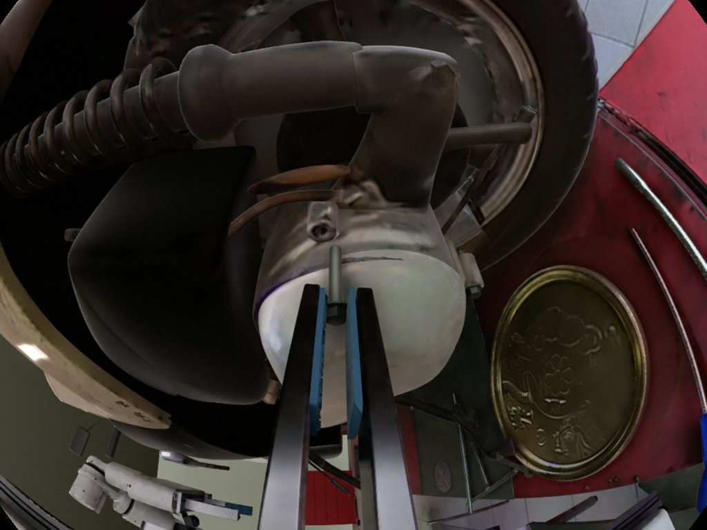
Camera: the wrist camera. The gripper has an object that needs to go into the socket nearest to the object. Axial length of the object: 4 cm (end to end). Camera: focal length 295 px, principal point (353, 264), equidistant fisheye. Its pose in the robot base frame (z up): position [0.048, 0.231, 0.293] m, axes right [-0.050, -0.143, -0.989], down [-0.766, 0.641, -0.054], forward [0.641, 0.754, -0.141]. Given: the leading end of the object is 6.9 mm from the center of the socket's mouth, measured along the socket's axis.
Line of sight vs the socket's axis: 44°
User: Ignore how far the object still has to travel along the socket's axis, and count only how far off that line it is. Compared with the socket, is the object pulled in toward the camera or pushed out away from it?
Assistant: Pushed out
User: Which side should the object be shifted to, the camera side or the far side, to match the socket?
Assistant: The camera side, 4.0 mm.
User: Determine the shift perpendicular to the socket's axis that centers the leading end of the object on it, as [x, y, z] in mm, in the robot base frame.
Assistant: [0.0, -3.5, 7.1]
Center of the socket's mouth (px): (321, 232)
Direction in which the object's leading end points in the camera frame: [-0.04, -0.77, 0.64]
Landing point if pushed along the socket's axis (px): (335, 238)
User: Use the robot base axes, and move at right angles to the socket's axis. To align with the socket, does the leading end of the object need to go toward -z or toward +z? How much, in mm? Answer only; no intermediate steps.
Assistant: +z, 7.1 mm
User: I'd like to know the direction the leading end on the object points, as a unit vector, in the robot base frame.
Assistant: [1.00, 0.00, -0.01]
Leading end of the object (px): (335, 248)
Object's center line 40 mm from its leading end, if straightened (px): (336, 321)
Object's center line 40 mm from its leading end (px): (336, 321)
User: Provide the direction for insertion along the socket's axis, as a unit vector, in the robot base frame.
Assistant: [1.00, 0.00, 0.00]
